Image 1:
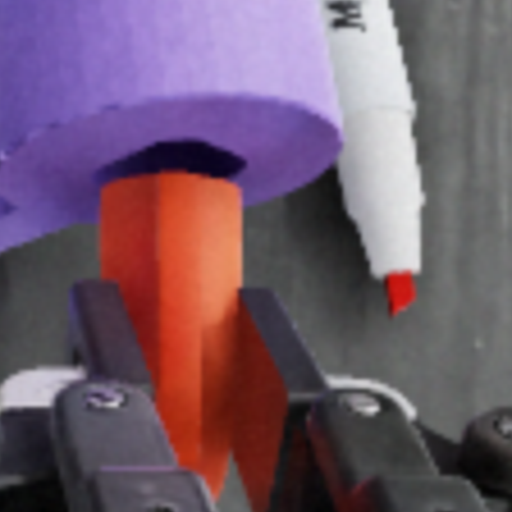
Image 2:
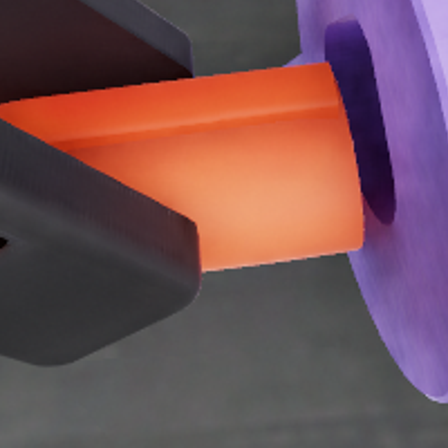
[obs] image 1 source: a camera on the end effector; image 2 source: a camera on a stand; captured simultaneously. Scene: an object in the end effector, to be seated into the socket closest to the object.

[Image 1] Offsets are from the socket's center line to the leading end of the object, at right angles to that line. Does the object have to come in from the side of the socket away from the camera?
Yes
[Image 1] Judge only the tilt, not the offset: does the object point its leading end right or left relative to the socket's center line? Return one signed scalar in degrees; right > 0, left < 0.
6
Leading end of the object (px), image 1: (170, 188)
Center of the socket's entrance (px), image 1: (169, 169)
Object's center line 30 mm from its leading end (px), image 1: (171, 373)
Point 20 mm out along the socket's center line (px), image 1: (183, 292)
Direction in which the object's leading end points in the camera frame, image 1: [0.04, -0.96, 0.26]
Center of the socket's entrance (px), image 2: (355, 110)
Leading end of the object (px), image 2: (342, 144)
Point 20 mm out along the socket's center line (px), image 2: (178, 146)
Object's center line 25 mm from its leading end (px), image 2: (123, 174)
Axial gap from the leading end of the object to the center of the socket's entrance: 1.5 mm
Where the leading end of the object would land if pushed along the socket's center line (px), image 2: (355, 142)
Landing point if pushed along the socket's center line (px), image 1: (169, 179)
